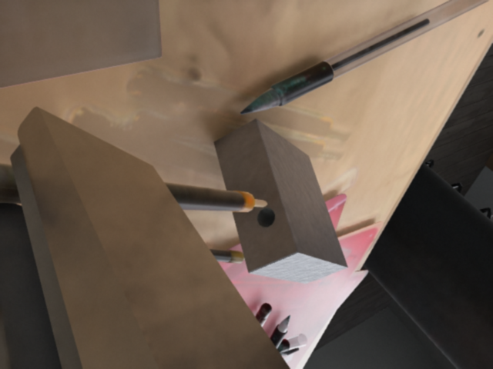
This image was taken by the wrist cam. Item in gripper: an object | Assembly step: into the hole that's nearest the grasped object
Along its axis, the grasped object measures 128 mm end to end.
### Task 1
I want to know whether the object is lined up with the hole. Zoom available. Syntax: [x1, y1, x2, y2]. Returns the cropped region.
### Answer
[220, 140, 320, 240]
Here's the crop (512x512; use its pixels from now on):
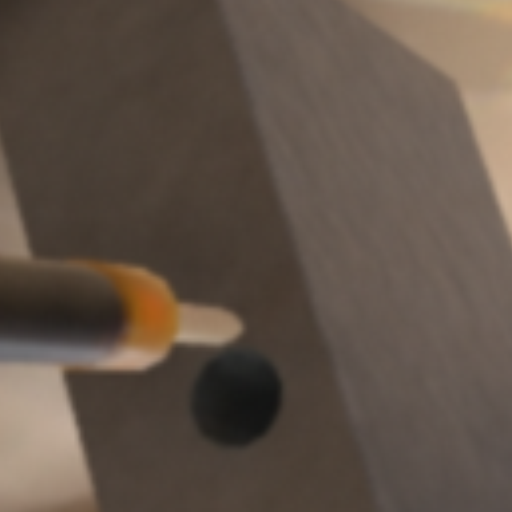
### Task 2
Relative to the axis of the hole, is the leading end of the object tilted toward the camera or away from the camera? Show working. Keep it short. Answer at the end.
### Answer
If it were straight, the object would be seen about 31° from end-on
It's seen about 17° from end-on
Its rear end leans 31 - 17 = 14° toward the camera, so its leading end points away from the camera
Answer: Away
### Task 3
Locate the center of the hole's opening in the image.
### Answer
(236, 397)
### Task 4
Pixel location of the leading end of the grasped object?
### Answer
(235, 327)
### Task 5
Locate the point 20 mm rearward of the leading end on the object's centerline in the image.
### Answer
(136, 319)
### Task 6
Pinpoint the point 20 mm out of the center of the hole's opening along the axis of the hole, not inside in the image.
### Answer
(78, 336)
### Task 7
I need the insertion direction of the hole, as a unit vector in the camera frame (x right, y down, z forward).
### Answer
[0.50, 0.24, 0.83]
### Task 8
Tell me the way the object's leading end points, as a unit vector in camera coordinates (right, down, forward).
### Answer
[0.33, 0.06, 0.94]
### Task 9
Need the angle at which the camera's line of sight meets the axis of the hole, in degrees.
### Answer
30
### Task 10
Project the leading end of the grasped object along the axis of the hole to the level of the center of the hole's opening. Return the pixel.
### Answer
(249, 333)
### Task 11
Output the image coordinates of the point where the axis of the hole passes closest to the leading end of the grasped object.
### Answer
(221, 392)
